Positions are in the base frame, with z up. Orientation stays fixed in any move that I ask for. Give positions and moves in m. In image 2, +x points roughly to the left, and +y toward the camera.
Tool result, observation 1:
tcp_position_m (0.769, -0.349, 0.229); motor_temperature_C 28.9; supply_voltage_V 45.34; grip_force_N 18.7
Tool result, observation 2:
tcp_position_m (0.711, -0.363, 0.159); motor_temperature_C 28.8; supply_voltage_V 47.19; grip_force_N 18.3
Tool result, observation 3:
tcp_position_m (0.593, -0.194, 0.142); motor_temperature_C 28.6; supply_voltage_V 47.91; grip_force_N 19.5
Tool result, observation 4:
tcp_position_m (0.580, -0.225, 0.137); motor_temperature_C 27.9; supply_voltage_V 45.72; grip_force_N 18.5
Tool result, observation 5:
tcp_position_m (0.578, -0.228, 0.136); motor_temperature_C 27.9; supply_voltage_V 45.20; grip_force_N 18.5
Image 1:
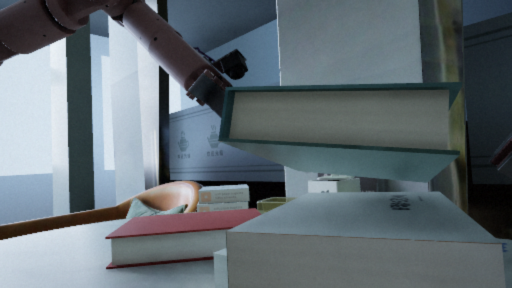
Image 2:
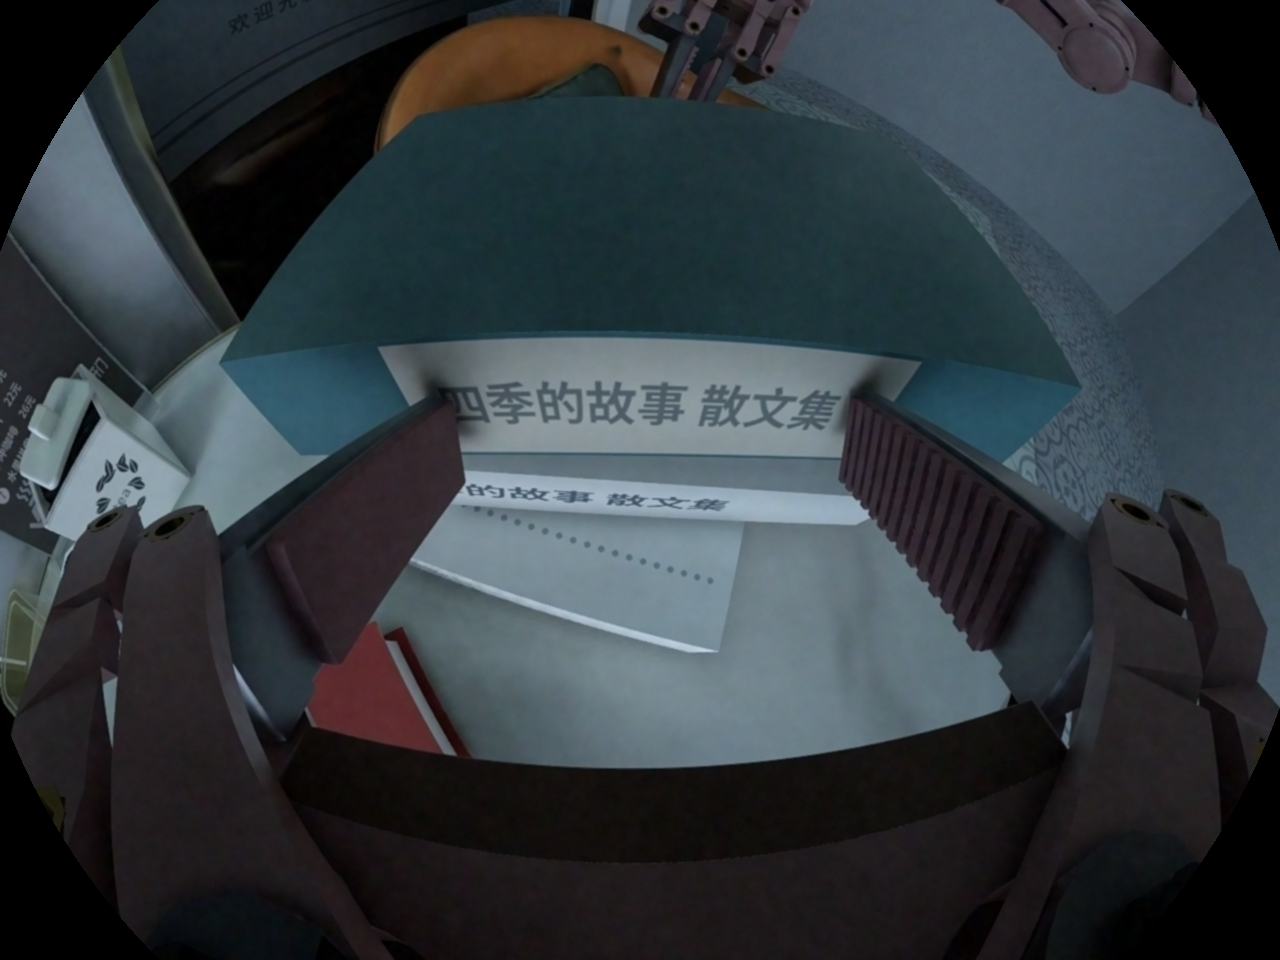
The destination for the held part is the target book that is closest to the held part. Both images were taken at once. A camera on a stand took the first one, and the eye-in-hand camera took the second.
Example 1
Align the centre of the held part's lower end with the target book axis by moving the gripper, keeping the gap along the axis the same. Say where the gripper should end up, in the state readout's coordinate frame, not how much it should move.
(0.577, -0.240, 0.136)
